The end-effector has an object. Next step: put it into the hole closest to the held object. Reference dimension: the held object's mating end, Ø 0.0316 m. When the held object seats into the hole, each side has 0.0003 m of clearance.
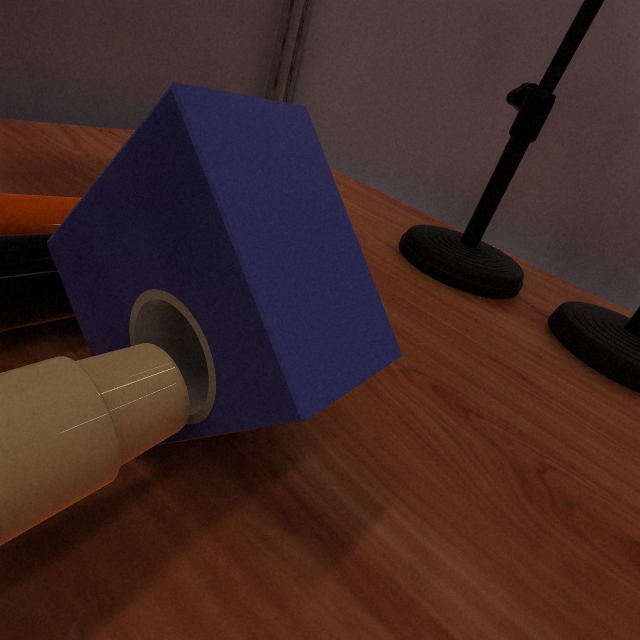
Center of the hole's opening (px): (169, 358)
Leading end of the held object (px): (161, 386)
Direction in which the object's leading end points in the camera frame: [0.60, -0.25, 0.76]
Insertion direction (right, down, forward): [0.60, -0.25, 0.76]
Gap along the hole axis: 2.8 mm
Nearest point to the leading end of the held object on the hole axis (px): (159, 362)
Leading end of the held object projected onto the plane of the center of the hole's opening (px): (171, 382)
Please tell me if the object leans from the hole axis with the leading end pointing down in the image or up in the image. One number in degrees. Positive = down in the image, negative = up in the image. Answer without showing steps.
0
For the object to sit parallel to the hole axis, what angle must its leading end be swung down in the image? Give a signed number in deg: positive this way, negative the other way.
0
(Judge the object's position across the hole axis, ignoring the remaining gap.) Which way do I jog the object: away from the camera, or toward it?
toward
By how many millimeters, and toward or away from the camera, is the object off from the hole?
3.7 mm away from the camera.
